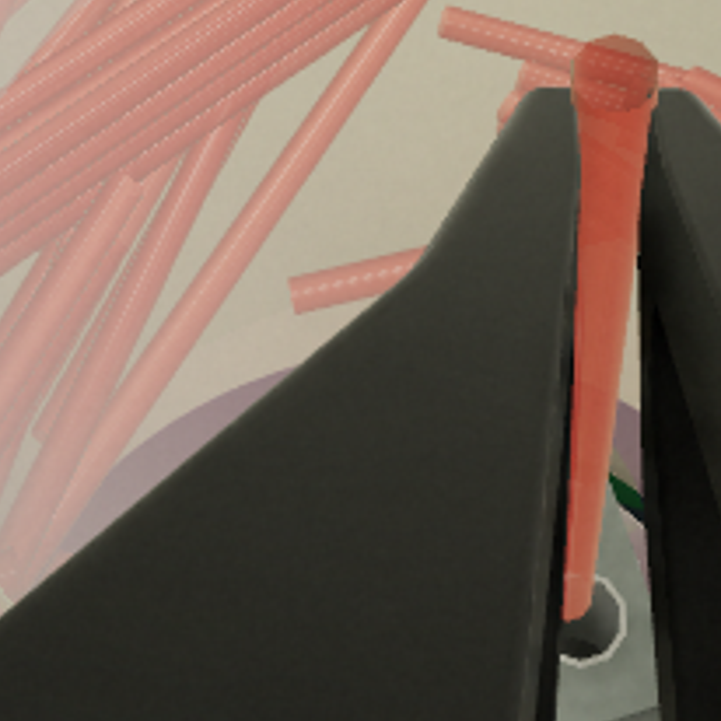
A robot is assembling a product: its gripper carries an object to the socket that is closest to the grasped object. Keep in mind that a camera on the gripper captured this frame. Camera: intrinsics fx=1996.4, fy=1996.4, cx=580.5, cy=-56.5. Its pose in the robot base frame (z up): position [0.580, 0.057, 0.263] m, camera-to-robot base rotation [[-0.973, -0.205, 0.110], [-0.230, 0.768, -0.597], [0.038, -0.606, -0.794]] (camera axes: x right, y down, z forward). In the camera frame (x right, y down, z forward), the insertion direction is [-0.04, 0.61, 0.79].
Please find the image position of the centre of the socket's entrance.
(580, 617)

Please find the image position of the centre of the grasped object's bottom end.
(567, 595)

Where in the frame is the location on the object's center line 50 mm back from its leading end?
(580, 458)

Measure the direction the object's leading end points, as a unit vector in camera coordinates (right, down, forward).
[-0.03, 0.53, 0.85]

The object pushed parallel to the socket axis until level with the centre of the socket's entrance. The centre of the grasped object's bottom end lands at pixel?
(565, 619)

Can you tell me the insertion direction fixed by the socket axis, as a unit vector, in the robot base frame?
[0.00, 0.00, -1.00]

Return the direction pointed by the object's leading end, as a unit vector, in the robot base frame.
[0.01, -0.09, -1.00]

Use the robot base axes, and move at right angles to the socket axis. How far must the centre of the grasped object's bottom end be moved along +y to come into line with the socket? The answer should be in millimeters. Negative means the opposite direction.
-1

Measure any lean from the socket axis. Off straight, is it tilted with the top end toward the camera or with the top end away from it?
Top toward

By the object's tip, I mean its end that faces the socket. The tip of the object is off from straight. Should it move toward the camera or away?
toward
